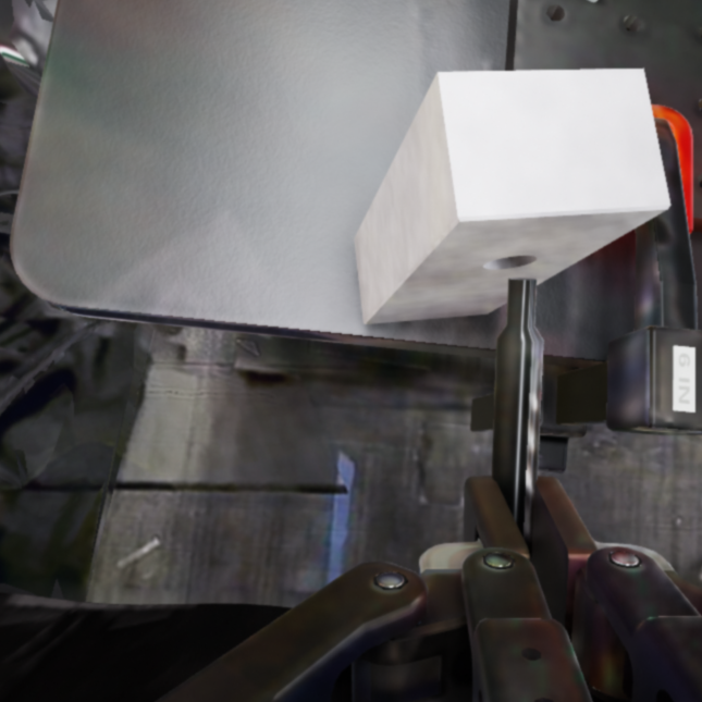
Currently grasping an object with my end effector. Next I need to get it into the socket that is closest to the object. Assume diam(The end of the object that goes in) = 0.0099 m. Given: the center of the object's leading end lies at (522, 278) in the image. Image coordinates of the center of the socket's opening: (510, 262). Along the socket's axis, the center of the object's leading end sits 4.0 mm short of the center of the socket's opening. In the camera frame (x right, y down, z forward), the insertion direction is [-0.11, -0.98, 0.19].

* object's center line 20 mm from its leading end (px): (518, 370)
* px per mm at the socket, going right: 4.7
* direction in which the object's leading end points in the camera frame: [0.02, -0.99, -0.10]
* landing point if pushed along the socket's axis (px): (519, 260)
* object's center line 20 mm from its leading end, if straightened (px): (536, 371)
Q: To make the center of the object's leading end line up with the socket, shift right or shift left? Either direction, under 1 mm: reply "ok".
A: left
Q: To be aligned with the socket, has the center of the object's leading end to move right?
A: no
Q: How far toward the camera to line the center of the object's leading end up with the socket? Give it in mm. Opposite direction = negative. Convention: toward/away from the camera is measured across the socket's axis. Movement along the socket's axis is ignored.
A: 0
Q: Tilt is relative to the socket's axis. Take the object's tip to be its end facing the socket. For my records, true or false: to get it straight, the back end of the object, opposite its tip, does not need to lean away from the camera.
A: True
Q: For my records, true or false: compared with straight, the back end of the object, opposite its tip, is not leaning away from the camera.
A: False
